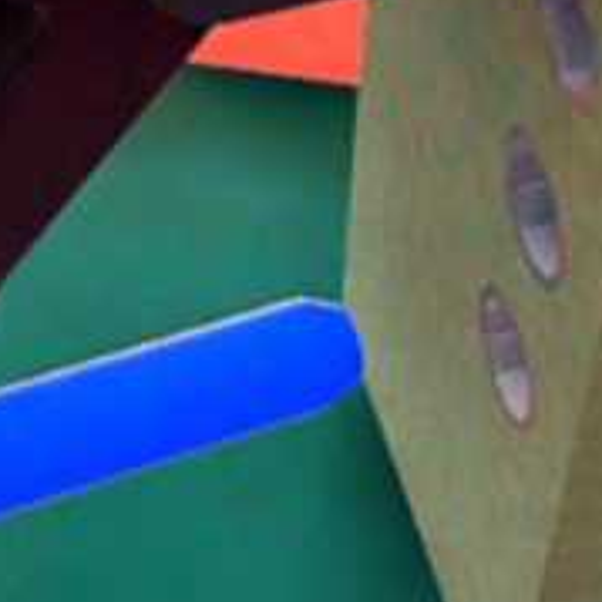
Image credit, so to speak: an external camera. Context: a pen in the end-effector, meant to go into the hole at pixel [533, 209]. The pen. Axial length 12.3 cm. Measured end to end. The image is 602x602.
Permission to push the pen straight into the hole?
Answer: No. Swing the pen's back end 3° up in the image and 8° away from the camera, pivoting on its leading end. Move the pen 5.8 mm up in the image and 9.9 mm towards the camera. Then push it straight in.
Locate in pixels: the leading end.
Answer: (346, 342)
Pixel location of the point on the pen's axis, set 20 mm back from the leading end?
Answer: (71, 430)
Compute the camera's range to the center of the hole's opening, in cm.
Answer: 16.1 cm
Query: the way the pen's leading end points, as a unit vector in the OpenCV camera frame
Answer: [0.87, -0.24, 0.42]
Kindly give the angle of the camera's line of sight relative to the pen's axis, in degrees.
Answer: 71°
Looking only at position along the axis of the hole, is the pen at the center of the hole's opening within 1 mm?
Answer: No
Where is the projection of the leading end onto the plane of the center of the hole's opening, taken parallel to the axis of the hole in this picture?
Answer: (515, 300)
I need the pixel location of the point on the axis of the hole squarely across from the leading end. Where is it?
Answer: (354, 252)
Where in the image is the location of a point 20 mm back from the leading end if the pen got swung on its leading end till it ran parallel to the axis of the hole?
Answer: (60, 414)
